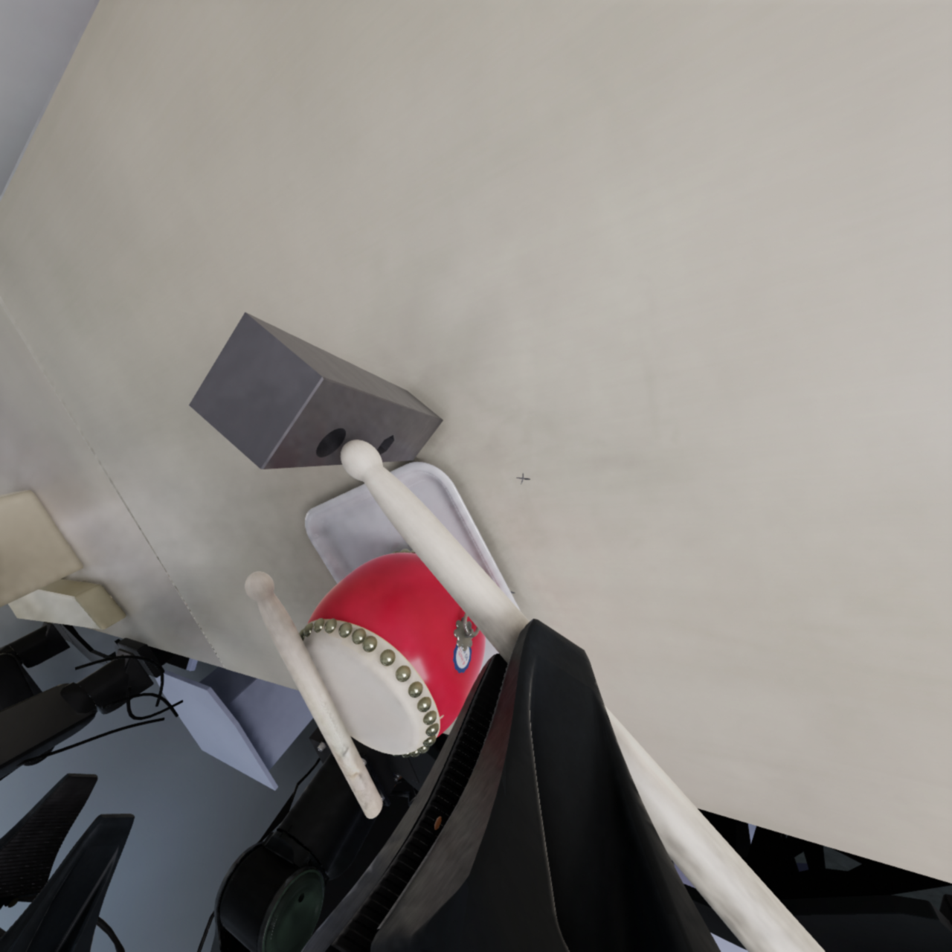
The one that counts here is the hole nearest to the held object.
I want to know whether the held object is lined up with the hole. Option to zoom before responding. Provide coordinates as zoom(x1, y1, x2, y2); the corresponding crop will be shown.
zoom(290, 360, 470, 540)
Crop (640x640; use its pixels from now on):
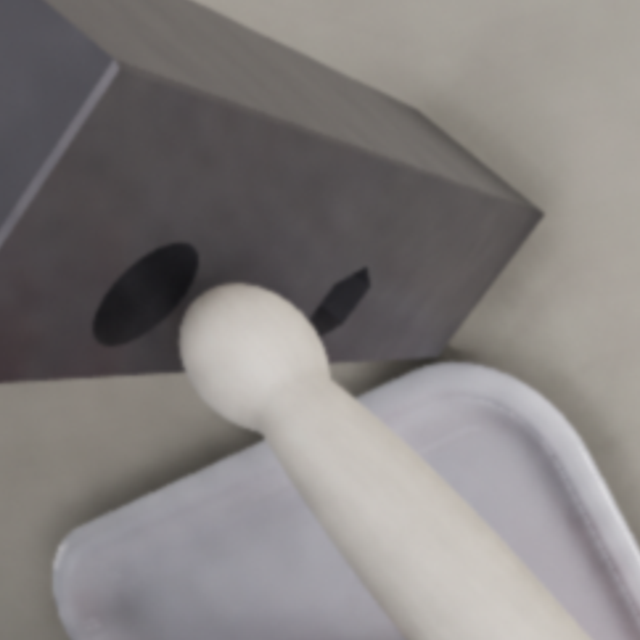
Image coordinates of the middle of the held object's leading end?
(206, 301)
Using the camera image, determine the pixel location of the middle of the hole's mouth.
(147, 295)
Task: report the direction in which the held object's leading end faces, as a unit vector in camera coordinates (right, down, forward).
[-0.67, -0.68, 0.29]
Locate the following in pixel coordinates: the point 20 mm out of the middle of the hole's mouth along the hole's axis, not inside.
(273, 403)
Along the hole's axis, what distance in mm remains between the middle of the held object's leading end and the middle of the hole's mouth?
6 mm
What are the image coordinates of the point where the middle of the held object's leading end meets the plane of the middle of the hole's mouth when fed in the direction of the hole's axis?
(170, 270)
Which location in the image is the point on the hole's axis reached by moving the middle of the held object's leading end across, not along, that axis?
(183, 326)
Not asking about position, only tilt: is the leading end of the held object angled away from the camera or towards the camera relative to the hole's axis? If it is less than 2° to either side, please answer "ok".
Away
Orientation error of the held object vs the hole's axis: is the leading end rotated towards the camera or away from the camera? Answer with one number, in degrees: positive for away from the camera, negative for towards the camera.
10.7
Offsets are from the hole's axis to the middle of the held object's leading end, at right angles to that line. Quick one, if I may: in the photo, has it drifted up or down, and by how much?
Up, 4 mm
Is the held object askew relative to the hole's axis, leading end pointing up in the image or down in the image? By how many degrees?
Up, 7.5°
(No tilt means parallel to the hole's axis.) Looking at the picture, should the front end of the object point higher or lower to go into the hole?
lower
